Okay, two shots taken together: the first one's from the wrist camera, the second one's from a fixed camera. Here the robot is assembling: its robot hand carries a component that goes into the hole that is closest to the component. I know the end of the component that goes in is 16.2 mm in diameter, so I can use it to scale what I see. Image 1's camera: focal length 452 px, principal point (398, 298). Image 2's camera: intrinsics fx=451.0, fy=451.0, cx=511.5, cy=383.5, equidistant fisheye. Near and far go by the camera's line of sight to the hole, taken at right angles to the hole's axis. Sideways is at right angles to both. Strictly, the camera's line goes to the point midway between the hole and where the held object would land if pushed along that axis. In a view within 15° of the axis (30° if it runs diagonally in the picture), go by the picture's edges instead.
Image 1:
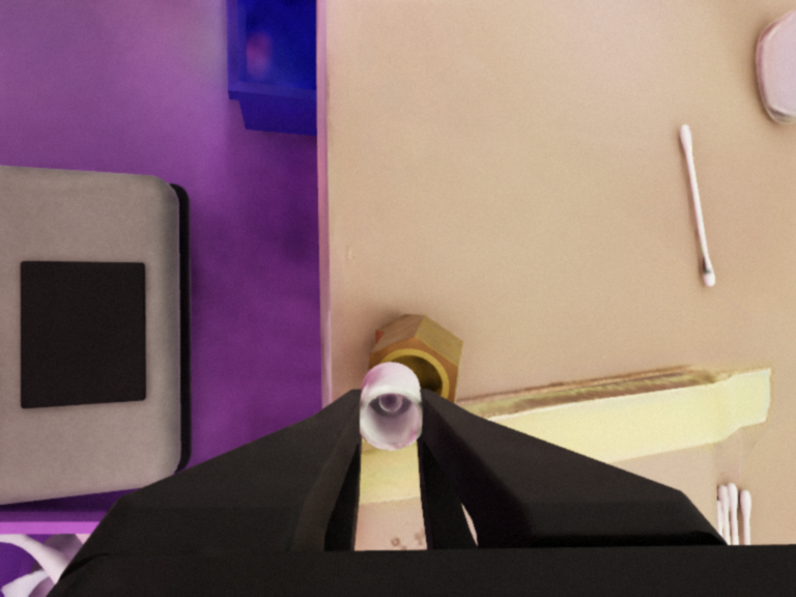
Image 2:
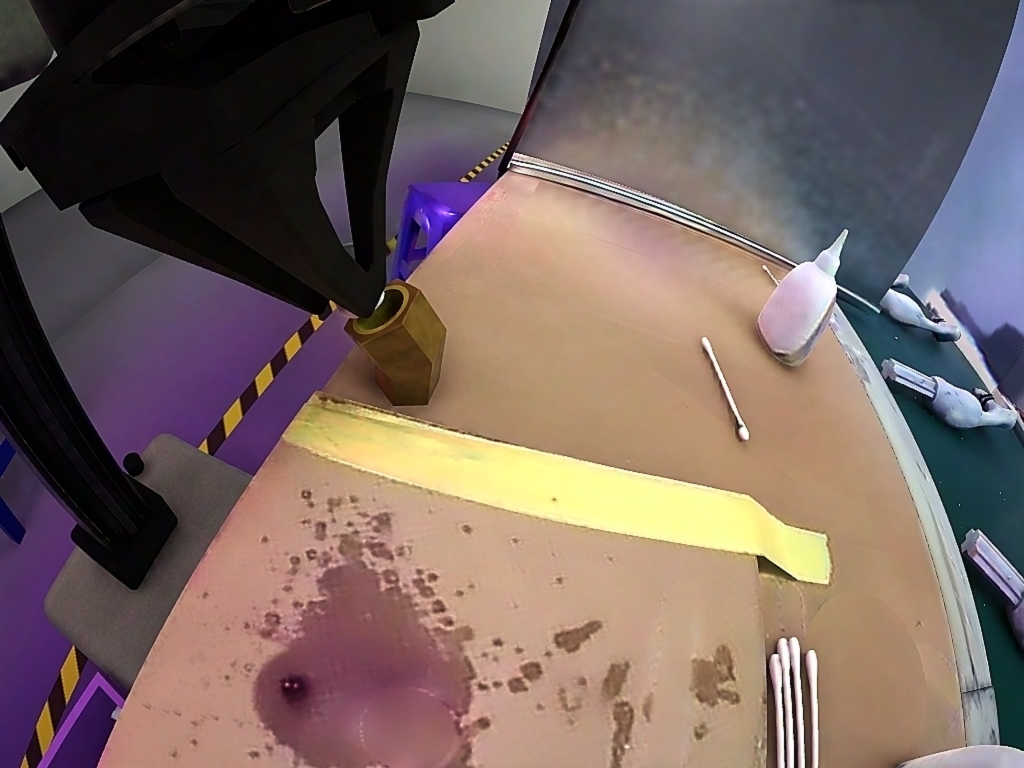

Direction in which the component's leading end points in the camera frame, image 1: [-0.02, -0.21, 0.98]

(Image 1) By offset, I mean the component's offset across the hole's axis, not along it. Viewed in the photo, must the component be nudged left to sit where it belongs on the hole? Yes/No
No

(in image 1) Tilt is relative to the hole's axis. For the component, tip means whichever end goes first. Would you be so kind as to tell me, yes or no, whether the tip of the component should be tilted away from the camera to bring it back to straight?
No

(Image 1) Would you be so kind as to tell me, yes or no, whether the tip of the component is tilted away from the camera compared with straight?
Yes
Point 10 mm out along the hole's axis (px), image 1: (404, 401)
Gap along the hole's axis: 4 mm

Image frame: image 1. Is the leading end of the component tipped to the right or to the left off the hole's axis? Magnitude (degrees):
11.1° left

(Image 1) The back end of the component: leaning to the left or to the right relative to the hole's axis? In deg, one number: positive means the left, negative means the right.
-11.1
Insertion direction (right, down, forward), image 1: [0.20, -0.25, 0.95]
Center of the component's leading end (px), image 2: (361, 301)
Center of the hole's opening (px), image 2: (380, 308)
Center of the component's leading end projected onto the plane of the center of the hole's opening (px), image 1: (394, 382)
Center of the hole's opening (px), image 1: (411, 384)
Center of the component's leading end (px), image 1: (390, 389)
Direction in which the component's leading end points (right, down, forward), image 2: [0.11, 0.59, 0.80]
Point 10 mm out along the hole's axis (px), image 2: (363, 287)
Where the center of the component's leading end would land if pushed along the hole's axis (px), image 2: (368, 310)
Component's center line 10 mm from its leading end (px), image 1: (390, 405)
